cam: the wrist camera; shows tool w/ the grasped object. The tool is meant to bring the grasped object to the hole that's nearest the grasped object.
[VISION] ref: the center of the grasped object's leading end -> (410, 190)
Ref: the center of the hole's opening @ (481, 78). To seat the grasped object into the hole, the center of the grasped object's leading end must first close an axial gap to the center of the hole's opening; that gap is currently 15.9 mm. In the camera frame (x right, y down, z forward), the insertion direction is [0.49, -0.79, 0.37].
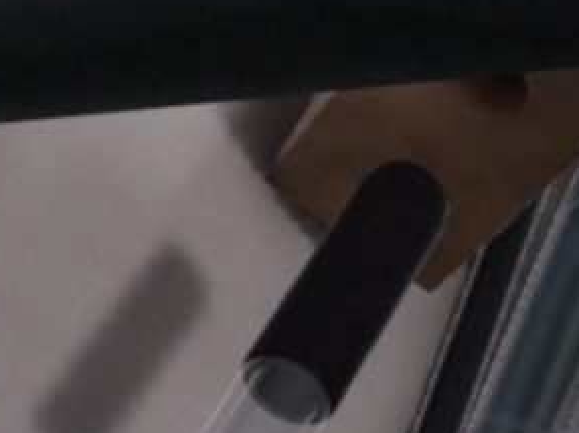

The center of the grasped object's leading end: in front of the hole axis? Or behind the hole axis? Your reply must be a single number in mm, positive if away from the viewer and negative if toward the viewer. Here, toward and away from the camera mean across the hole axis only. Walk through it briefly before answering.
Leading end at (410, 190), hole at (481, 78)
Gap along the axis ≈ 15.9 mm
Pushed straight in, it lands at (480, 74)
Its miss has a component of 2.7 px toward the viewer
Scale that way ≈ 5.99 px/mm
Offset = 2.7 / 5.99 = 0.5 mm
Answer: -0.5

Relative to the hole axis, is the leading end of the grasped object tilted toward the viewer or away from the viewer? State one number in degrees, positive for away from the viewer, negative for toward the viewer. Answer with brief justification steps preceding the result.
If it were straight, the grasped object would be seen about 57° from end-on
It's seen about 48° from end-on
Its rear end leans 57 - 48 = 9° toward the viewer, so its leading end points away from the viewer
Answer: 9

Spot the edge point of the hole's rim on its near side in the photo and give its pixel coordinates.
(497, 51)

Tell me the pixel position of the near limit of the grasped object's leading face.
(427, 162)

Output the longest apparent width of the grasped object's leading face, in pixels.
92

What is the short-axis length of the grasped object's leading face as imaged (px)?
62

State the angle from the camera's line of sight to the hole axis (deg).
54

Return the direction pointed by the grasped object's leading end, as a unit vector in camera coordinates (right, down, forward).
[0.47, -0.72, 0.51]

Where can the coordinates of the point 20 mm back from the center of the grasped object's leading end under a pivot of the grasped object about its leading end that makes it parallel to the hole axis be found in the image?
(318, 344)
